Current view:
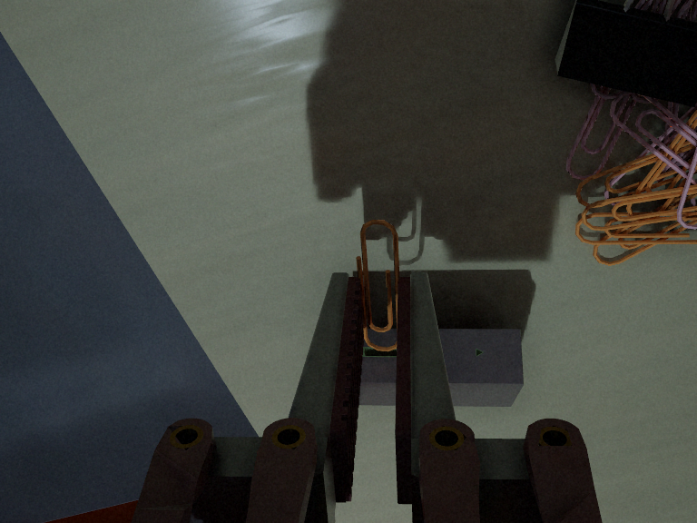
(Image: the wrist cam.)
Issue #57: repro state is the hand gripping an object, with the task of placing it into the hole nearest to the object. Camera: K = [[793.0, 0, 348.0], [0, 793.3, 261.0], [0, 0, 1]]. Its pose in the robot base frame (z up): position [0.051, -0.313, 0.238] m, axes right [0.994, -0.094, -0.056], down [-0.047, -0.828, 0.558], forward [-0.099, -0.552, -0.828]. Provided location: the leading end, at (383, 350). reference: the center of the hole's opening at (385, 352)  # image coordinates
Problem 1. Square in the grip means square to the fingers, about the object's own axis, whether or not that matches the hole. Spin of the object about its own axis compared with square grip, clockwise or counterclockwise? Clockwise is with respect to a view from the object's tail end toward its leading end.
clockwise

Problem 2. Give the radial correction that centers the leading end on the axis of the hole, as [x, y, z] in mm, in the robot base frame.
[0.4, 0.5, -0.7]

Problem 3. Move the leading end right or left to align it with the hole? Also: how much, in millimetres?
right, 0.4 mm

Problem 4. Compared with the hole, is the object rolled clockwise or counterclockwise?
clockwise

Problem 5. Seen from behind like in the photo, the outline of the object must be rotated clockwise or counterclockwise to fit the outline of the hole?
counterclockwise

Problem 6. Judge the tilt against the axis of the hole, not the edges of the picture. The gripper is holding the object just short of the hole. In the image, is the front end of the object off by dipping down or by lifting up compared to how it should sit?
down

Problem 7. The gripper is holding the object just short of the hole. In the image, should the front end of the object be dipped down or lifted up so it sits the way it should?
up

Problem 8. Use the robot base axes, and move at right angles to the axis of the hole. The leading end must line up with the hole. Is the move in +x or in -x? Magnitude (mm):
+x, 0.4 mm

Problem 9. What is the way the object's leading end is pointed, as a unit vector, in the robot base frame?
[-0.03, -0.98, -0.18]

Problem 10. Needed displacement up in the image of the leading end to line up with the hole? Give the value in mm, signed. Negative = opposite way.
0.9
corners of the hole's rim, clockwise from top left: (364, 347), (406, 348), (406, 356), (364, 355)
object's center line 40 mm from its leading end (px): (376, 242)
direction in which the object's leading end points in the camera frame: [0.07, 0.71, 0.70]
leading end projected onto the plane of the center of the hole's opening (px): (383, 355)
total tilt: 24.1°
